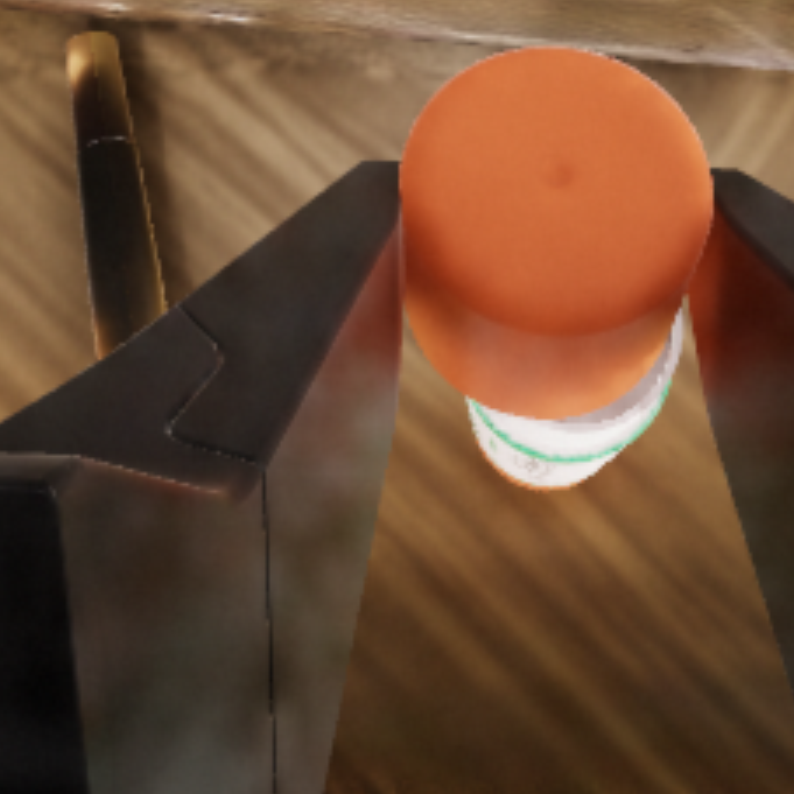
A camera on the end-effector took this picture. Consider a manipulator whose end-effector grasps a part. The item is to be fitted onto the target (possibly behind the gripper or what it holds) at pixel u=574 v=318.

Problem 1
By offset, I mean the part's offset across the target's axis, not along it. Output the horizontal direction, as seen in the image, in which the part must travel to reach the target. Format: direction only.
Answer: right
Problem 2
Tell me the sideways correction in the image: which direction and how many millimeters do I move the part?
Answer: Right, 4.2 mm
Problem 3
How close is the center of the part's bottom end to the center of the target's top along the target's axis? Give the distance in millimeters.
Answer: Unclear from nearly end-on: about 4 to 18 mm. A side view would help.
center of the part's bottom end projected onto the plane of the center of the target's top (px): x=534, y=309
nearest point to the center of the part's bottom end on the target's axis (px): x=582, y=292
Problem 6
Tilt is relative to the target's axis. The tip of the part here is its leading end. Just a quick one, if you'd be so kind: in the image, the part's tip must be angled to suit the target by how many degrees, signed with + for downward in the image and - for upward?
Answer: -11°
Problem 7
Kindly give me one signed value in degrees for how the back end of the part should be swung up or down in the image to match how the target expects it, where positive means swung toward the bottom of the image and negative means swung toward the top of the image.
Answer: +11°
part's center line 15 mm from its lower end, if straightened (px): x=543, y=247
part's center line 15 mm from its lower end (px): x=549, y=215
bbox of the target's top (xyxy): [465, 211, 683, 433]
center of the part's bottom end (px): x=538, y=282
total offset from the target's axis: 4.3 mm
